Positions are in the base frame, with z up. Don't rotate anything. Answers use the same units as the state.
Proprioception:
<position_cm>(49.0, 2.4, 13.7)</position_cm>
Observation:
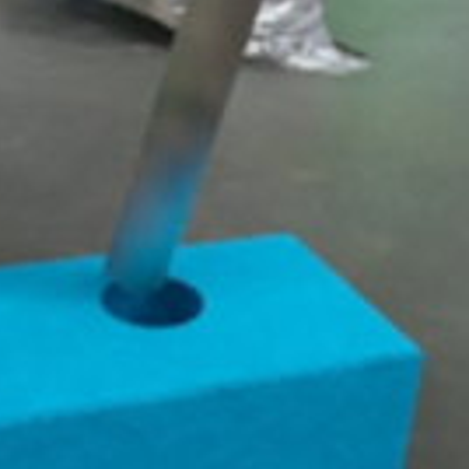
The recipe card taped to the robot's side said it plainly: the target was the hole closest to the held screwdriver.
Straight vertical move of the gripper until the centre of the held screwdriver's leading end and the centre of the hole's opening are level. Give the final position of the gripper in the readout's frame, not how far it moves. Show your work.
Now at (49.0, 2.4, 13.7)
Move by (0.0, 0.0, -0.1)
x: 49.0 + 0.0 = 49.0
y: 2.4 + 0.0 = 2.4
z: 13.7 - 0.1 = 13.6
=> (49.0, 2.4, 13.6)

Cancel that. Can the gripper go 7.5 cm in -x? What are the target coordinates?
(41.5, 2.4, 13.7)
